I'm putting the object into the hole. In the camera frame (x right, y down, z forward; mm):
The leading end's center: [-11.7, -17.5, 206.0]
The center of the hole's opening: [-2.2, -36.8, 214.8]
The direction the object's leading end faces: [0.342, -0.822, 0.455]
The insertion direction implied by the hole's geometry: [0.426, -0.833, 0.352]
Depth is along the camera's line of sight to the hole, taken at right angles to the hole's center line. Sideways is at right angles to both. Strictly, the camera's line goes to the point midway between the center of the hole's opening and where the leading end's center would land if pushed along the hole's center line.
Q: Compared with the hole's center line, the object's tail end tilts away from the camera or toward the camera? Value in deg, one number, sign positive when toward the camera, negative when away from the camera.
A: 7

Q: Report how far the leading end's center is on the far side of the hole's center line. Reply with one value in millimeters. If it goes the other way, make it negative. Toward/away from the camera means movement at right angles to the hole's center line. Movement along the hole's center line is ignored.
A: -0.7

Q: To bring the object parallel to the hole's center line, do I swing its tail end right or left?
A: Left
